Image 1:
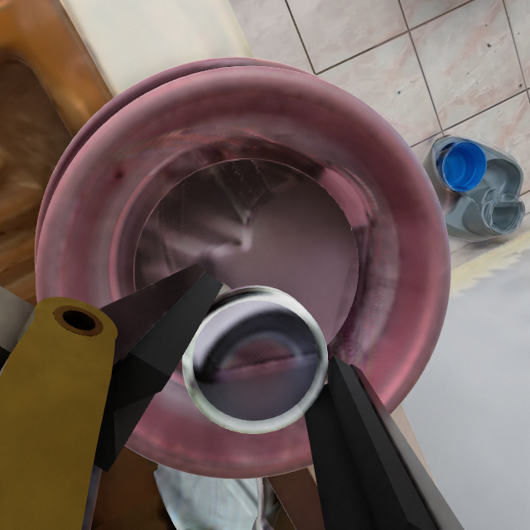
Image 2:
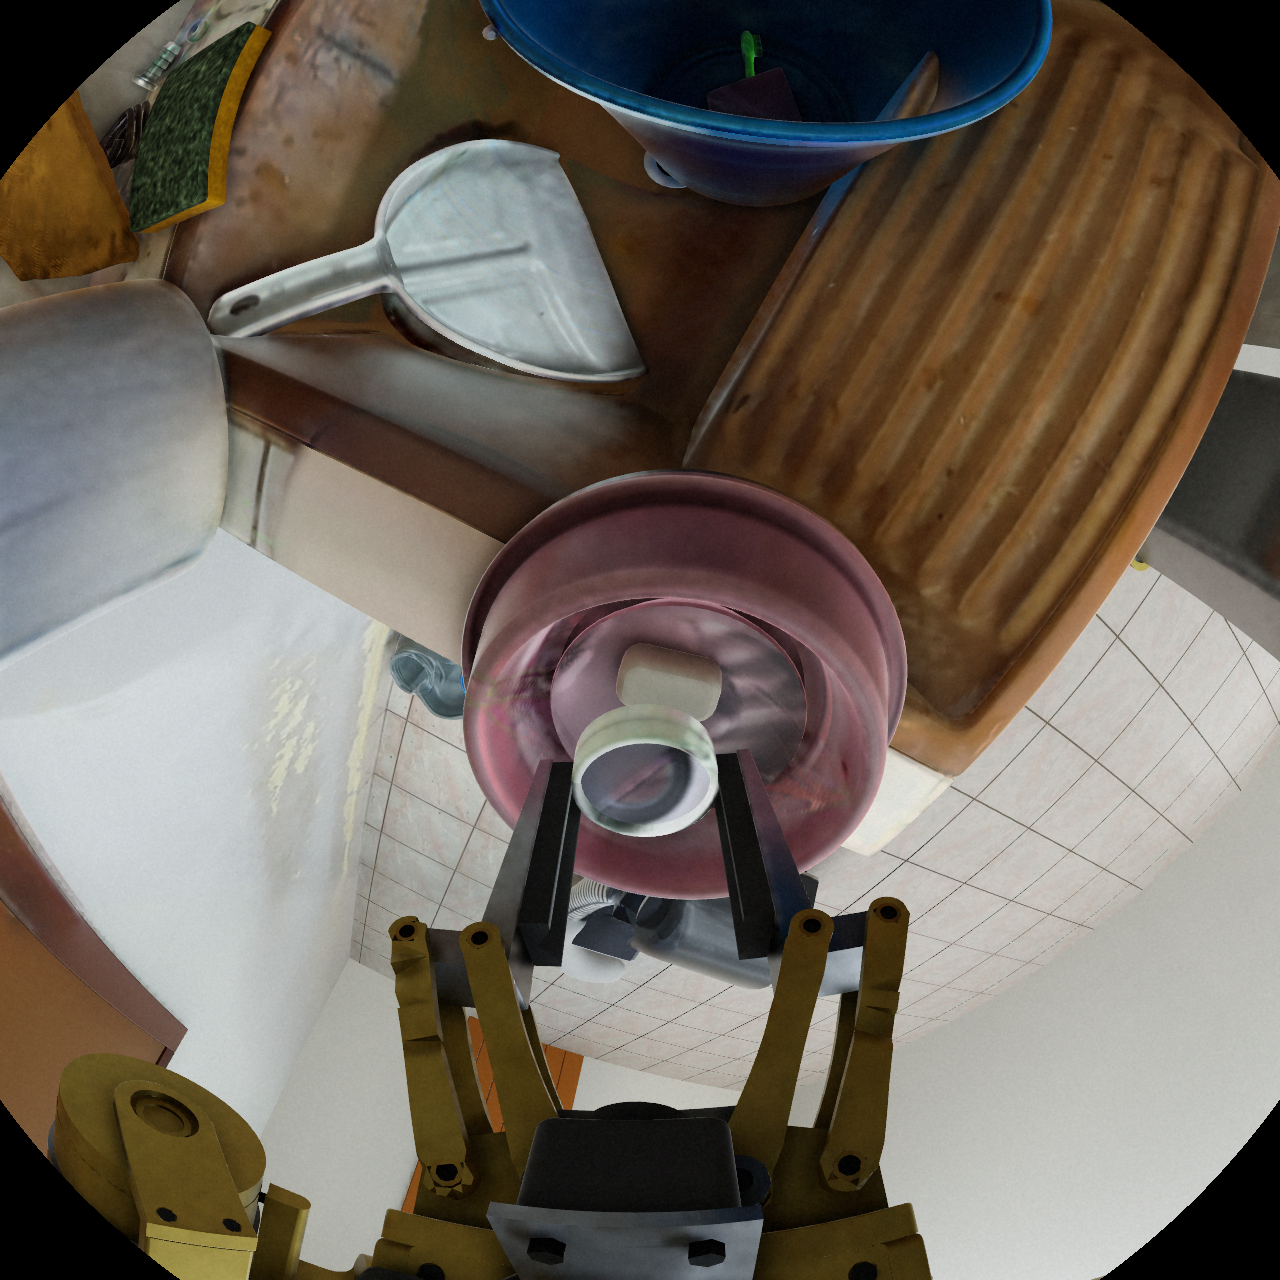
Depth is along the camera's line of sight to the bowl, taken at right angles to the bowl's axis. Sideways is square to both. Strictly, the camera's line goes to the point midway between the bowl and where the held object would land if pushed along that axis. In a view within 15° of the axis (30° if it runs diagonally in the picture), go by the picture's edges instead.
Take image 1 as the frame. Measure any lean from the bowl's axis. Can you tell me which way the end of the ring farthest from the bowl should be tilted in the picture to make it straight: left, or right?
Right

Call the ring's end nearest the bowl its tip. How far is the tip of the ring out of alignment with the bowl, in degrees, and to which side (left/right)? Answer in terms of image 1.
2 degrees, right

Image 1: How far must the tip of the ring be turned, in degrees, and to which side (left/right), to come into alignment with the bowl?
2 degrees, left

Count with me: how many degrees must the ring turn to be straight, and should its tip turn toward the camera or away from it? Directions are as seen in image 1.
8 degrees, toward the camera.

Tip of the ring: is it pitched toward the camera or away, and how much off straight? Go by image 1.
Away, 8°

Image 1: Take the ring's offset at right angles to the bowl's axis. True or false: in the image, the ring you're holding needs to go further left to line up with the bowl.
False

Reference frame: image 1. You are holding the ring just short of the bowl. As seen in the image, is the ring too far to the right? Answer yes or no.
No

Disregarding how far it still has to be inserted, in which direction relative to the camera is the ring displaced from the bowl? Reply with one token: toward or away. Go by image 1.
away
